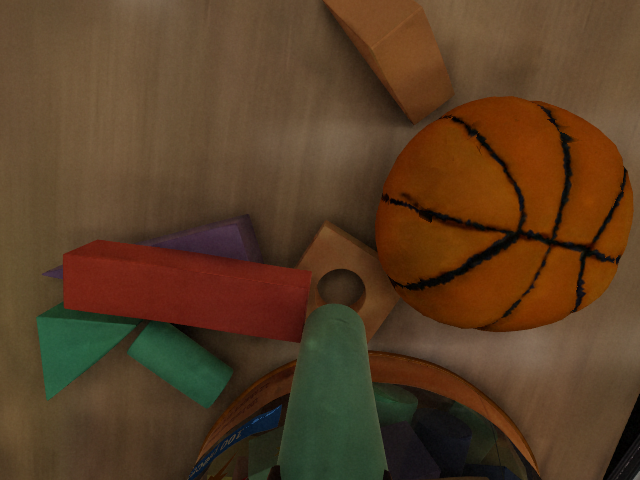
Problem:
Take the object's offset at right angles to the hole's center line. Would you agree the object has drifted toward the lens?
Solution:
No
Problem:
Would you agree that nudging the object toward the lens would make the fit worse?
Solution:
No
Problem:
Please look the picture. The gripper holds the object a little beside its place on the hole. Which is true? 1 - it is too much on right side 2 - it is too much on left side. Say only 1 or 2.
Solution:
2
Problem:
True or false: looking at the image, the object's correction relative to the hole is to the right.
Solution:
True
